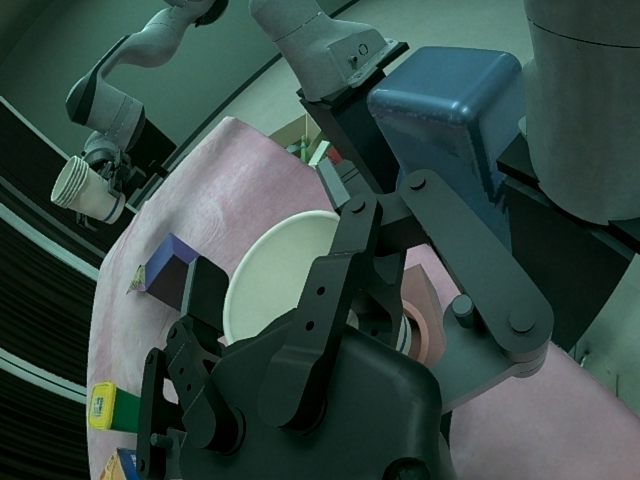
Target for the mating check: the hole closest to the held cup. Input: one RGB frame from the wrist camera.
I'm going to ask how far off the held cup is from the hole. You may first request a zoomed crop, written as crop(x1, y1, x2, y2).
crop(250, 230, 480, 460)
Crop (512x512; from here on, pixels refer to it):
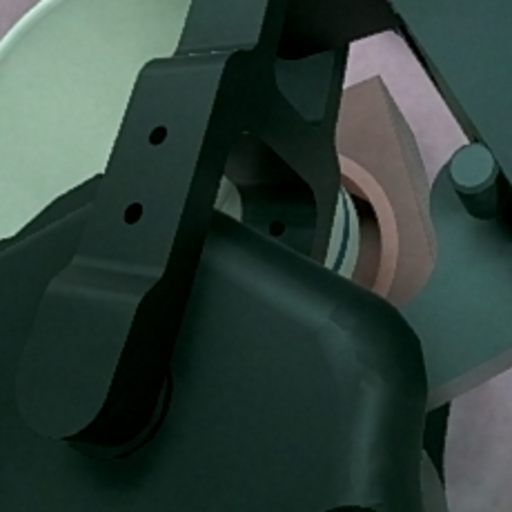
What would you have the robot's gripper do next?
Move the held cup 1.3 mm left and 2.2 mm up in the image. Then push it straight in.
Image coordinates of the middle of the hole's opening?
(285, 254)
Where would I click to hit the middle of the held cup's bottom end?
(269, 247)
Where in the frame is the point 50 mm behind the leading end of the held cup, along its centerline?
(171, 185)
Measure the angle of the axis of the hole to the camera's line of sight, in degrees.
27°
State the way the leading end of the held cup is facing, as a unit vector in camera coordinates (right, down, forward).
[0.55, 0.52, 0.65]
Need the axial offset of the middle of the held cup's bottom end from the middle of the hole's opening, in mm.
14.6 mm
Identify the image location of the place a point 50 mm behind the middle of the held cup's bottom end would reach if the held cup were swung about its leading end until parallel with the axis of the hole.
(176, 186)
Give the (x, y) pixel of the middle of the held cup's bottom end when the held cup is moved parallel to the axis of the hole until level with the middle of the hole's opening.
(289, 260)
